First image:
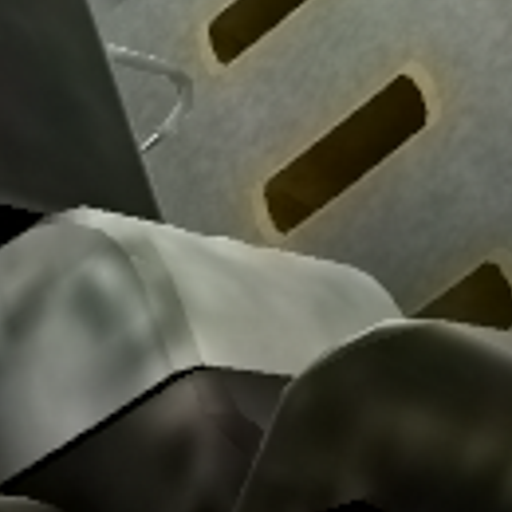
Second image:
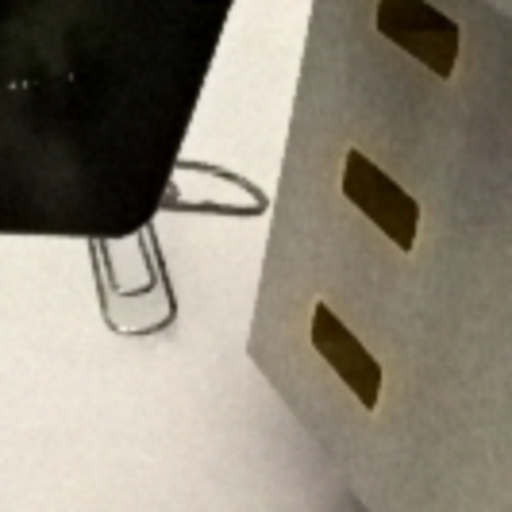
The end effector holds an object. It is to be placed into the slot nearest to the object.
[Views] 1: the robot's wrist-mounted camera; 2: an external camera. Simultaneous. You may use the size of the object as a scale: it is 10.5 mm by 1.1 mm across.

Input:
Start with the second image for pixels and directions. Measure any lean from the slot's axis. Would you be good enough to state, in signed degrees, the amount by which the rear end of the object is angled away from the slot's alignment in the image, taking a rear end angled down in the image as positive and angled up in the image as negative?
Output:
-7°
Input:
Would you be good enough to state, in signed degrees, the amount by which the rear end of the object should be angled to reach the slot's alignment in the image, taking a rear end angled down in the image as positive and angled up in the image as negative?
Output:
+7°
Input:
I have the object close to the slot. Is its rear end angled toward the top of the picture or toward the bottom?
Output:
Top
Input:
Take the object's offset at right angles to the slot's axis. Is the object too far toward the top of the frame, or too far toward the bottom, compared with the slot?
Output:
Too far toward the top
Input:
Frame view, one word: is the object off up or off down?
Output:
up
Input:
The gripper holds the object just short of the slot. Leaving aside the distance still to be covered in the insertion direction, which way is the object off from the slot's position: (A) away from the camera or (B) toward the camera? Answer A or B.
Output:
B
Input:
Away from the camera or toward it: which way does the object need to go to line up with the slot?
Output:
away
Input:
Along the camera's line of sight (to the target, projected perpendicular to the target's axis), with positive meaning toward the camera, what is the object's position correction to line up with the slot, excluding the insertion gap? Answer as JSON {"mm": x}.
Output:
{"mm": -4.5}
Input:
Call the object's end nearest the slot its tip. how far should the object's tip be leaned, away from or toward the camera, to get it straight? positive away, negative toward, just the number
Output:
-11°
